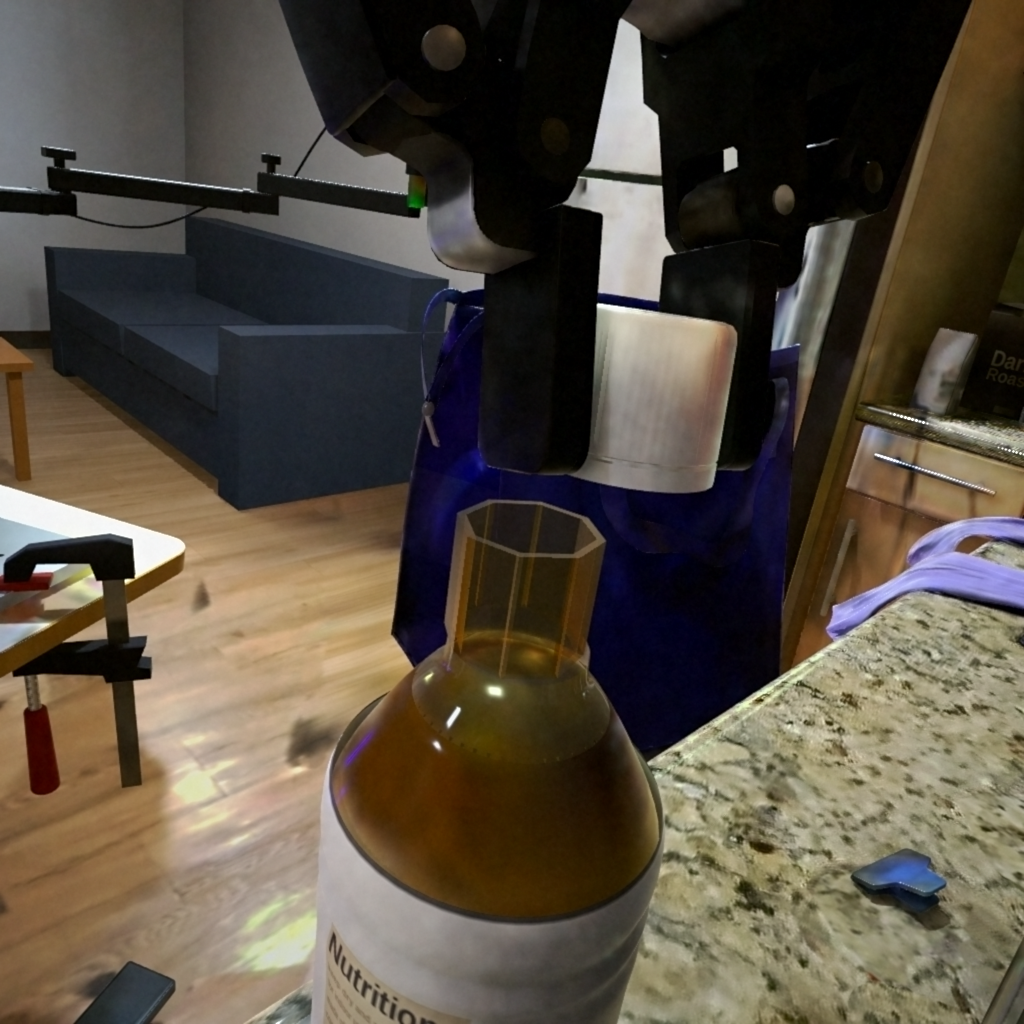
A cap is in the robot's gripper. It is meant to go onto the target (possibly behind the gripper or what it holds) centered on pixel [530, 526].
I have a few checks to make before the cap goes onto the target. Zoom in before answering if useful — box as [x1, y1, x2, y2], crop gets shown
[420, 200, 890, 670]
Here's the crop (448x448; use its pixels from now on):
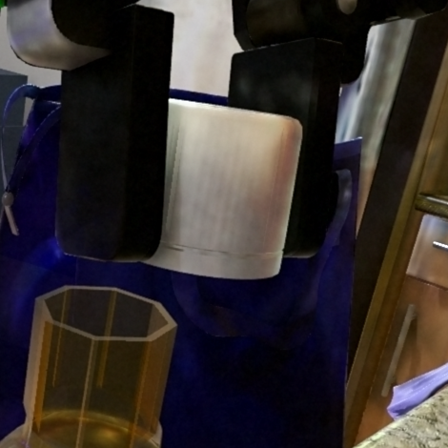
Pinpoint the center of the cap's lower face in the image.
[191, 253]
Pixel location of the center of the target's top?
[105, 311]
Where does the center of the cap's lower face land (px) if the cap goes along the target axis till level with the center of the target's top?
[178, 316]
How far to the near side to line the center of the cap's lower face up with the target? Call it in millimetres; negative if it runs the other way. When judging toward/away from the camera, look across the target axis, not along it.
3.7
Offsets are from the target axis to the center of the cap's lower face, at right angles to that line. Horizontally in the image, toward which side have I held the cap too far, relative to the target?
The right.
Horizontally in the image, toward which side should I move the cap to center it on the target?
The left.
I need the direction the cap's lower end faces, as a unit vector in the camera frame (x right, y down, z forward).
[-0.14, 0.95, 0.28]
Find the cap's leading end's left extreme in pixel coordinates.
[104, 240]
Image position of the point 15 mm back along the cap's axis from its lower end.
[206, 167]
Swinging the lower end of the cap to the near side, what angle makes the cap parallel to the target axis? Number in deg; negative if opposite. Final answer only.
-5
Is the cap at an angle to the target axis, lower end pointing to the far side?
No
